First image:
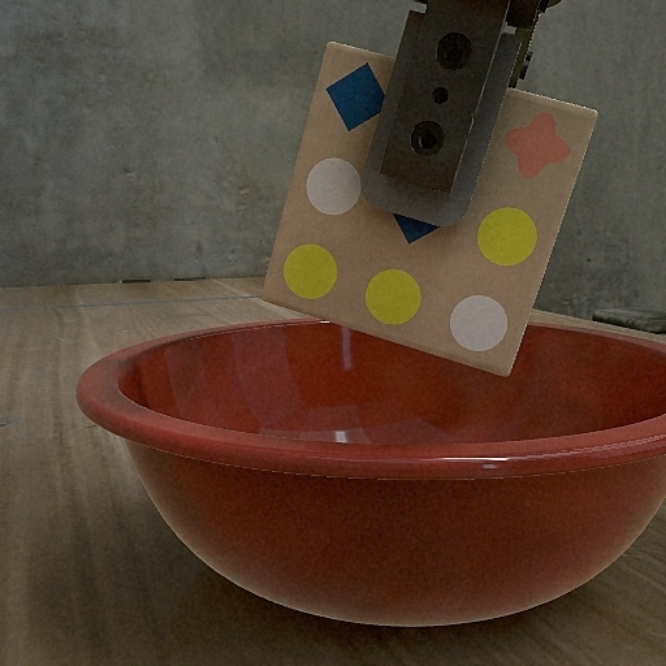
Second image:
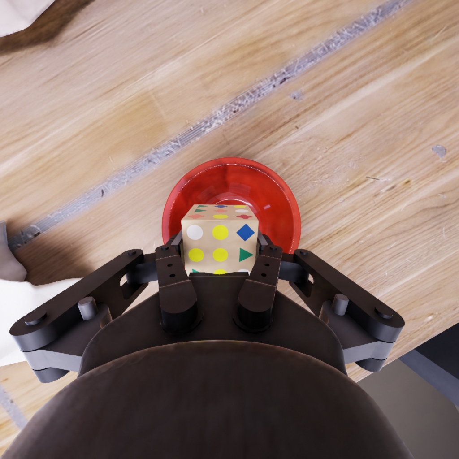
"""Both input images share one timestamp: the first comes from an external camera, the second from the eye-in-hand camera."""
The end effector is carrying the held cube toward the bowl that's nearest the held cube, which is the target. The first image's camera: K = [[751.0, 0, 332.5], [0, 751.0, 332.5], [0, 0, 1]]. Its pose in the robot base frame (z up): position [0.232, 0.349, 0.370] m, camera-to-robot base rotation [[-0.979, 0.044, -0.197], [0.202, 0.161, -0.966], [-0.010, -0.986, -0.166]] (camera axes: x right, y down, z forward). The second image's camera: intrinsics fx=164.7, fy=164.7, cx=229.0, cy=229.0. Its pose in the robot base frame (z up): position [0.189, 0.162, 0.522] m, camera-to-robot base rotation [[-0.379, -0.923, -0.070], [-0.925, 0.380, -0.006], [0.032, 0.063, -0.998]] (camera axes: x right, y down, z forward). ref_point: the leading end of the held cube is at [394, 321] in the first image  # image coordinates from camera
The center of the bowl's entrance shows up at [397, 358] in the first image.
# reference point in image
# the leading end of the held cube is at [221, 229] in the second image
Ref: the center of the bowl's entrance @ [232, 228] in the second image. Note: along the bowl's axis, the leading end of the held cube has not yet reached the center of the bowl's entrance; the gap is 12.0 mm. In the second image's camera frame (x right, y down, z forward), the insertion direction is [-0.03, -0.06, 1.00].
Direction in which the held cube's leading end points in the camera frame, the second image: [-0.04, -0.34, 0.94]
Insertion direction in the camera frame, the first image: [0.01, 0.99, 0.17]

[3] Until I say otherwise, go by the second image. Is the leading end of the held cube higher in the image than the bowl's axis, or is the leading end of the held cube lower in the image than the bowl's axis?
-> Lower
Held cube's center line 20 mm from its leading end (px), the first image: [418, 244]
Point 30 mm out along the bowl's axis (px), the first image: [397, 246]
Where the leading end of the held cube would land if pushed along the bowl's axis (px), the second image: [221, 229]
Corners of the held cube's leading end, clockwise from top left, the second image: [193, 204], [247, 204], [245, 252], [196, 252]

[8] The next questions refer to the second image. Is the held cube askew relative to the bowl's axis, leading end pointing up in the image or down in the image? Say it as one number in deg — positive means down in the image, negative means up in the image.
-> -16

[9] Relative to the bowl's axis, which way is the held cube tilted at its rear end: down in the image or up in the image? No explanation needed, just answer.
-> Down

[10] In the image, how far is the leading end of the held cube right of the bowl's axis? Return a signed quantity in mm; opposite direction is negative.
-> -13.1

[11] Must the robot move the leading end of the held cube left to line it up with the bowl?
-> No

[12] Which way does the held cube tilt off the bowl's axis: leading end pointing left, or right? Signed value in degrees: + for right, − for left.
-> 0
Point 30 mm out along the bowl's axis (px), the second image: [233, 230]
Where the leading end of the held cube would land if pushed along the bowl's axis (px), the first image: [394, 368]
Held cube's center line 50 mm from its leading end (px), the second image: [220, 251]

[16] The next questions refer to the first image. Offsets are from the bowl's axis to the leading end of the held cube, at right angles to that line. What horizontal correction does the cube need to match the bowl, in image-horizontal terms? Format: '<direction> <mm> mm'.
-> right 0.7 mm

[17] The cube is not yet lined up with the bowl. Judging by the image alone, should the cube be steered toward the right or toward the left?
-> Toward the right

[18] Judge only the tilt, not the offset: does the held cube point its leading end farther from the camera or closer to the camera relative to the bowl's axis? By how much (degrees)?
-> Farther, 1°
